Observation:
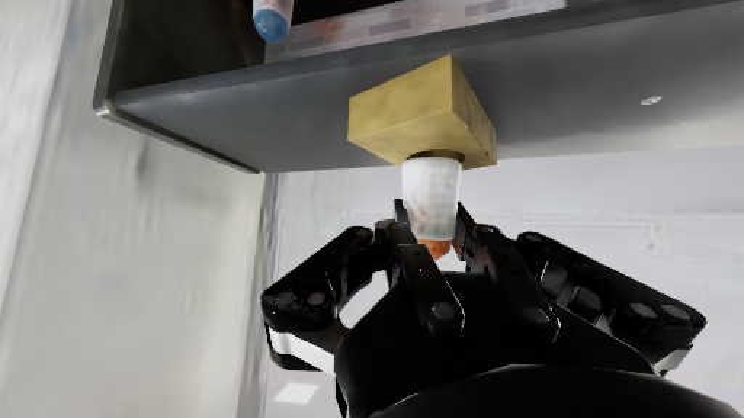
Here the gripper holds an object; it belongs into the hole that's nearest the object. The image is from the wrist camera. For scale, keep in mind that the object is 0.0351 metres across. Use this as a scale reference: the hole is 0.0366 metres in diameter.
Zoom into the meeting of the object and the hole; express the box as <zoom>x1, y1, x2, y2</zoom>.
<zoom>340, 90, 510, 260</zoom>
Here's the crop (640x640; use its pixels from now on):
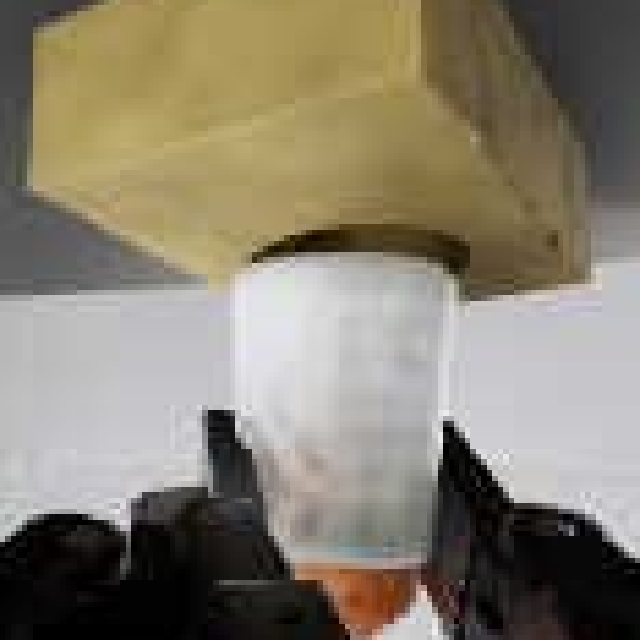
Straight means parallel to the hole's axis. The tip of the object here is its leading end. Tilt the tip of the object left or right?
Left
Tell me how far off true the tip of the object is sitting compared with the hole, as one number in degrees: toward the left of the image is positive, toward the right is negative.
-2.6°
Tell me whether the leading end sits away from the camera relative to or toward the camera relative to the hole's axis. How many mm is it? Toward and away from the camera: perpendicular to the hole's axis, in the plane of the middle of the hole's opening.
Hard to tell from this view: probably between 14.0 mm toward and 2.0 mm toward. A closer look or another angle would help.
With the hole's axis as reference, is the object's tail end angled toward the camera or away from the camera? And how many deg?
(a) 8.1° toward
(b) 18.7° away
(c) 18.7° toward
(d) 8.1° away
d
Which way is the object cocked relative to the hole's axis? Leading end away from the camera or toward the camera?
Toward
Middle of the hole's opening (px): [356, 265]
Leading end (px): [341, 270]
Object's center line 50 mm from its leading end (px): [330, 579]
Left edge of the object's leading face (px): [235, 271]
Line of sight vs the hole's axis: 70.8°
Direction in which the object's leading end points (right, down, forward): [0.04, -1.00, 0.00]
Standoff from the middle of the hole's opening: 2.8 mm
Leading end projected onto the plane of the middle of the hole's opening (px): [341, 254]
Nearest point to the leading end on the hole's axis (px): [356, 281]
